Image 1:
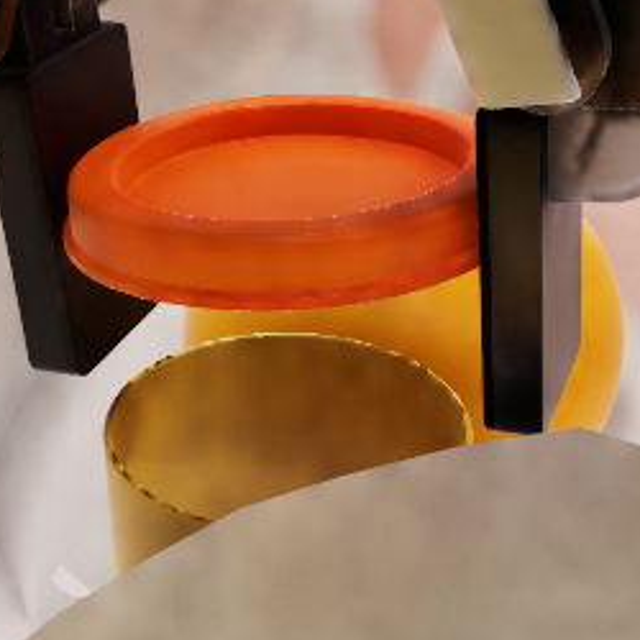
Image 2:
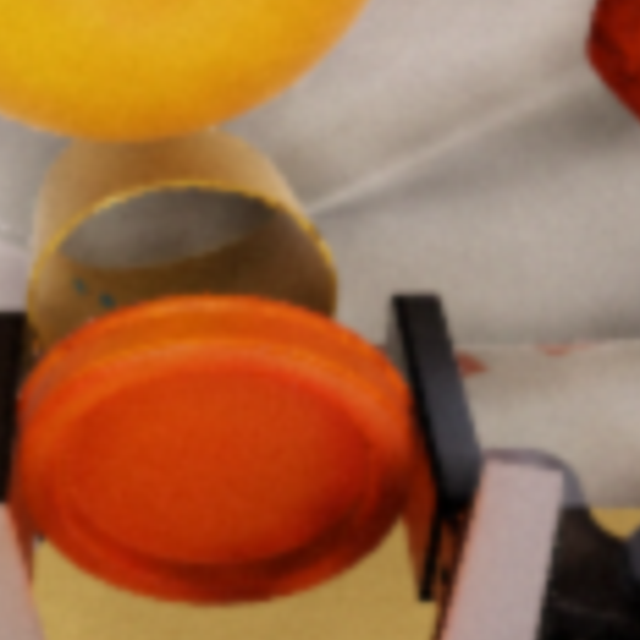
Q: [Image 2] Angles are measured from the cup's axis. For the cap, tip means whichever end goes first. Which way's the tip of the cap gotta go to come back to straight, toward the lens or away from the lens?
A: Toward
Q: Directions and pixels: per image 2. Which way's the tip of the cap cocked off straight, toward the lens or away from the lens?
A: Away
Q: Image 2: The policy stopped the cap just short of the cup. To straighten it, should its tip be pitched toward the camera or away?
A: Its tip should be pitched toward the camera.
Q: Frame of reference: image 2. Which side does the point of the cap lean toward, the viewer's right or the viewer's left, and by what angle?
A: The viewer's right, 7°
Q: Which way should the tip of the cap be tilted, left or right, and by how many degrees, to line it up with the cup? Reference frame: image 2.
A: Left, 7 degrees
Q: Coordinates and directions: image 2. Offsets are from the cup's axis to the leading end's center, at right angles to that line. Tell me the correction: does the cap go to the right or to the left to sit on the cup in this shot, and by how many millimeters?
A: To the left, 1 millimeter
